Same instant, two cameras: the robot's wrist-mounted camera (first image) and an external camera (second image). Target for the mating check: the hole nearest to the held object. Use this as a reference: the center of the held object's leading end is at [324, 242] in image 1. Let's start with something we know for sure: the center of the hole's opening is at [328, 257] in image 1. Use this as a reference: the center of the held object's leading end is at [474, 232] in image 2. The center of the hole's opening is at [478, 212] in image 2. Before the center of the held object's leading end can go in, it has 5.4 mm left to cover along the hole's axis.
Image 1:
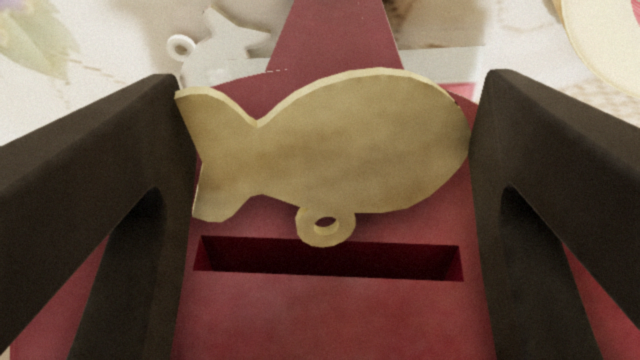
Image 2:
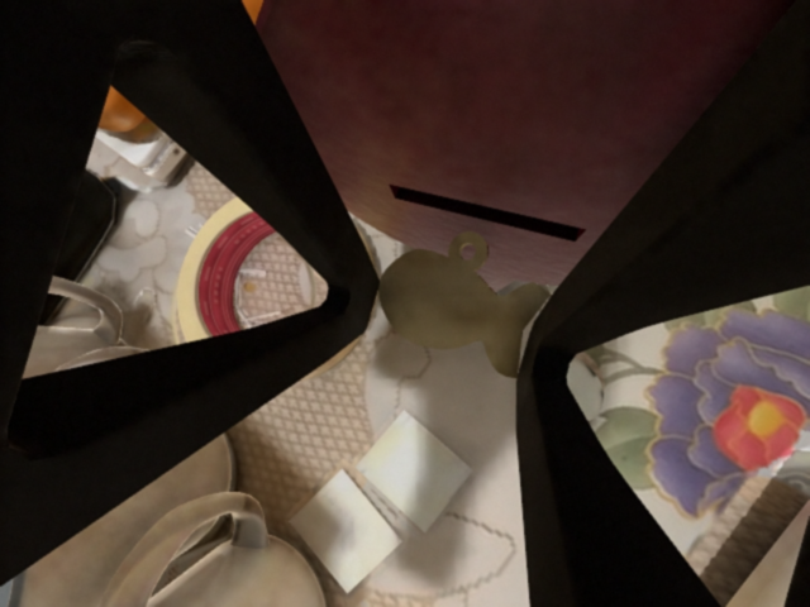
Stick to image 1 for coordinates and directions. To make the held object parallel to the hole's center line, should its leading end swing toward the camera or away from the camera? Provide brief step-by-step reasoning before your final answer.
Leading end at [324, 242]
30 mm back along its center line: [329, 74]
If it were straight, that would be at [327, 109]
The difference has a component of 40.0 px away from the camera
At about 5.63 px/mm, that's 40.0 / 5.63 = 7.1 mm
Its tail end leans asin(7.1 / 30) = 14° that way, so its leading end points toward the camera
=> away
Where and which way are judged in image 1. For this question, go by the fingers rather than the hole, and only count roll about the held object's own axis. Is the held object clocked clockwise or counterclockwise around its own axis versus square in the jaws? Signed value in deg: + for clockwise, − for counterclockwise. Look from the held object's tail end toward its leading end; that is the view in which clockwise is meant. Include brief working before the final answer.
Across its leading end, its midline runs from [304, 244] to [345, 241]
Square in the fingers, that would run from [304, 242] to [345, 243]
So it's rolled about 10° counterclockwise
=> -10
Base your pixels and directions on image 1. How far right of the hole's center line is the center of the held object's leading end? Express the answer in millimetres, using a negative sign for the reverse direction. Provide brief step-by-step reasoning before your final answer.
Leading end at [324, 242], hole at [328, 257]
Gap along the axis ≈ 5.4 mm
Pushed straight in, it lands at [324, 259]
Its miss has a component of 3.6 px left
Scale that way ≈ 5.83 px/mm
Offset = 3.6 / 5.83 = 0.6 mm
=> -0.6
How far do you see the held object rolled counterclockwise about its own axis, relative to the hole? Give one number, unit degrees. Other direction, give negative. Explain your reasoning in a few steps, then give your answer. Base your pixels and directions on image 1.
Across its leading end, its midline runs from [304, 244] to [345, 241]
Matched to the hole, that would run from [304, 242] to [345, 243]
So it's rolled about 11° counterclockwise
=> 11
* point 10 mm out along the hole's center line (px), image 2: [465, 250]
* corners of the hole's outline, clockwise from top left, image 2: [388, 184], [586, 229], [575, 241], [395, 198]
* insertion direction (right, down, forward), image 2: [0.34, -0.94, 0.09]
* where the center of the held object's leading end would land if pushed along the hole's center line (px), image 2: [481, 212]
